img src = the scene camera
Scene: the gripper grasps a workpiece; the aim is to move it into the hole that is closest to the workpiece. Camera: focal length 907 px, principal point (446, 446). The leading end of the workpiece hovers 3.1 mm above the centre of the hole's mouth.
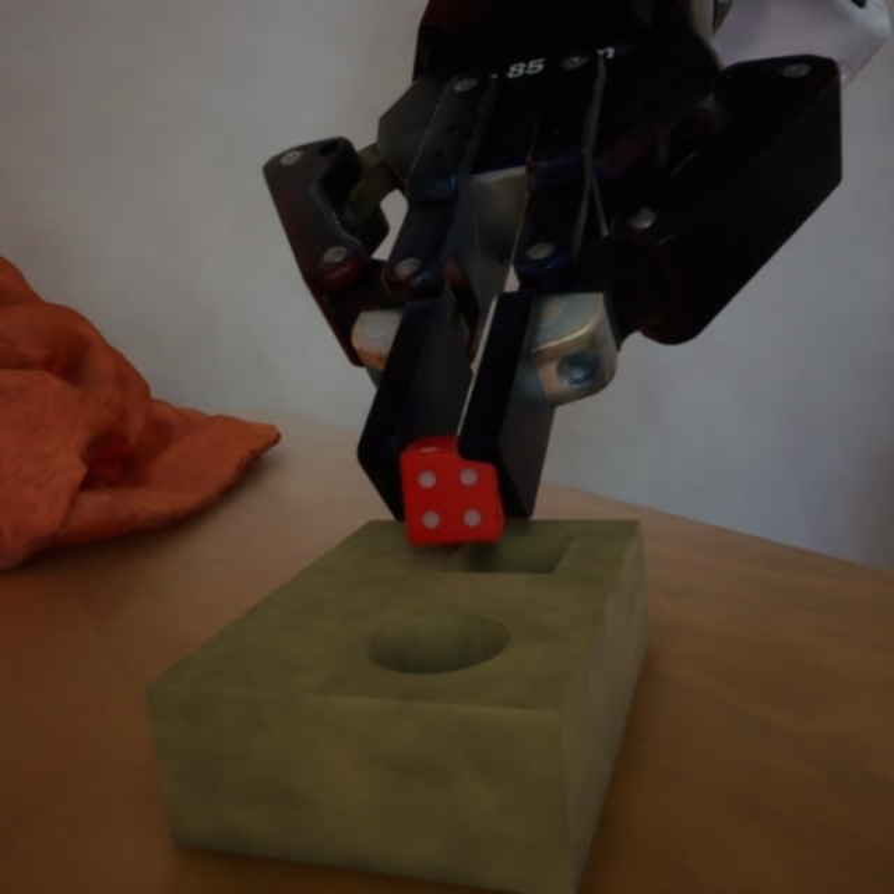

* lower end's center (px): (459, 530)
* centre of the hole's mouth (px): (508, 553)
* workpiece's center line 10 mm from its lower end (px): (454, 474)
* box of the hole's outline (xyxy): [436, 535, 575, 574]
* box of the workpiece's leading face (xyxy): [407, 516, 506, 546]
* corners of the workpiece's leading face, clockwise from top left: (421, 520), (506, 516), (500, 541), (407, 546)
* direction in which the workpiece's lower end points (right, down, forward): [0.09, 0.98, 0.19]
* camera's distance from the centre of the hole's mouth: 15.4 cm
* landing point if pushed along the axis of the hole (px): (460, 547)

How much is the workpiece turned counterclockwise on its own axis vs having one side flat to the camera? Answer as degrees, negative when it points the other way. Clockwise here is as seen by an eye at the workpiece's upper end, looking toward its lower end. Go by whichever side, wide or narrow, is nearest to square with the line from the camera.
-8

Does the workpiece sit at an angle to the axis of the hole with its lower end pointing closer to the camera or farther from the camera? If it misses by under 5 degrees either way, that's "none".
none

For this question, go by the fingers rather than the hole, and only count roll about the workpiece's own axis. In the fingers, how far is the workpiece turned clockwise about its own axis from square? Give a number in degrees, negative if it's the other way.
-15

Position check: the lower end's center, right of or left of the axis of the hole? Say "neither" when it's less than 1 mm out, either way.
left

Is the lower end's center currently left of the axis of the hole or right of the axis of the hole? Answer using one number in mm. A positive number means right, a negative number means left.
-8.0

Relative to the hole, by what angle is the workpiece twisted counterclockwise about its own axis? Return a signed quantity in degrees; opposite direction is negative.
12

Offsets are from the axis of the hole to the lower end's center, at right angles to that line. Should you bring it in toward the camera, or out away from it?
In toward the camera

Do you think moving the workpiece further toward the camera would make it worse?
No
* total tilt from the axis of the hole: 1 degree
